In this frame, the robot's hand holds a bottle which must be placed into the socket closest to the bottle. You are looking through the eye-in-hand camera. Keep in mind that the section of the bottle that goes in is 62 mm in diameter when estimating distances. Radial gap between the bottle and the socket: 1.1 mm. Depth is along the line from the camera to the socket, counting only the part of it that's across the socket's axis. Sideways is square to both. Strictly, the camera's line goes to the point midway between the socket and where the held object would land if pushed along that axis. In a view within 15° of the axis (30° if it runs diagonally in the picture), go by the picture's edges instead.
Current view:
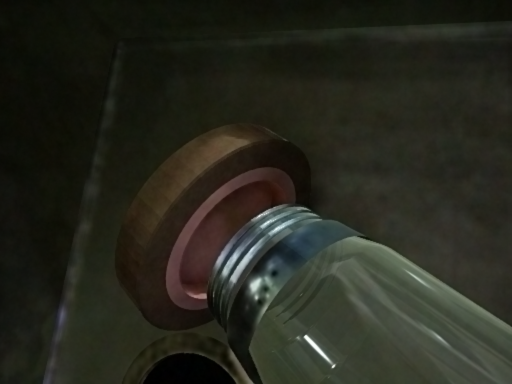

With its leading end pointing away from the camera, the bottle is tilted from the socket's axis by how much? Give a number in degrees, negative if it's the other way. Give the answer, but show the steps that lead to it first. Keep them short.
If it were straight, the bottle would be seen about 65° from end-on
It's seen about 57° from end-on
Its rear end leans 65 - 57 = 8° toward the camera, so its leading end points away from the camera
=> 8
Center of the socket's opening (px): [238, 241]
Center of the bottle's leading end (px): [266, 265]
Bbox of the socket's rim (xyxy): [179, 180, 286, 298]
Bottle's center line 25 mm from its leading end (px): [306, 302]
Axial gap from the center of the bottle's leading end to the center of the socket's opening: 18.8 mm
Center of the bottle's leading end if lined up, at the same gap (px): [266, 266]
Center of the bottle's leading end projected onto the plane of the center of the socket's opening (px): [238, 241]
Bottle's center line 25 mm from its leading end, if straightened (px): [310, 302]
